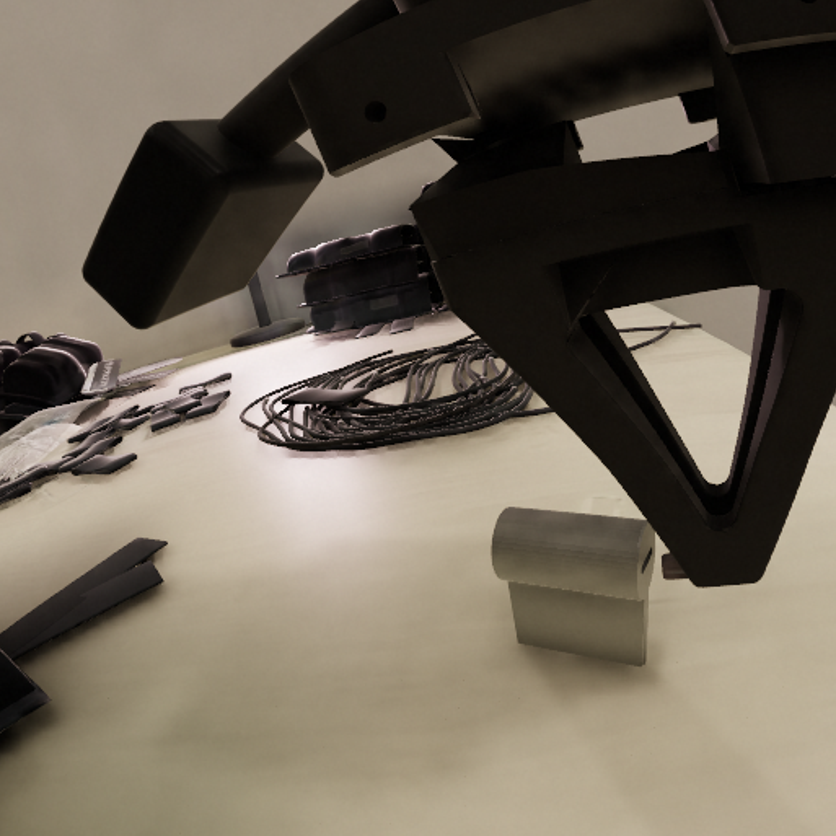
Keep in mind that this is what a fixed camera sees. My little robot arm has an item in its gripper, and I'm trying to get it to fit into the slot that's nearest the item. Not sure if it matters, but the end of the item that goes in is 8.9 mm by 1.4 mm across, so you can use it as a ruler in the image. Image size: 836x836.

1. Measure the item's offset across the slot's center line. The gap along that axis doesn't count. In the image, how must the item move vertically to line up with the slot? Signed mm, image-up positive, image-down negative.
+0.8 mm
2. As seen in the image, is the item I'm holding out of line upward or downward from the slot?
downward
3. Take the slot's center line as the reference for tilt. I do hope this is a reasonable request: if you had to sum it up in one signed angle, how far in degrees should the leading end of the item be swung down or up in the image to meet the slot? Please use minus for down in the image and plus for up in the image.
+12°
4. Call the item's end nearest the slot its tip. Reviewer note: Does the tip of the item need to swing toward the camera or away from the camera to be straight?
The tip needs to swing 5° away from the camera.
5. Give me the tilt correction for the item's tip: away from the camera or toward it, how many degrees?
Away from the camera, 5°
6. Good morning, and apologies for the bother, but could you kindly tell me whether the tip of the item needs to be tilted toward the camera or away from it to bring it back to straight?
Away
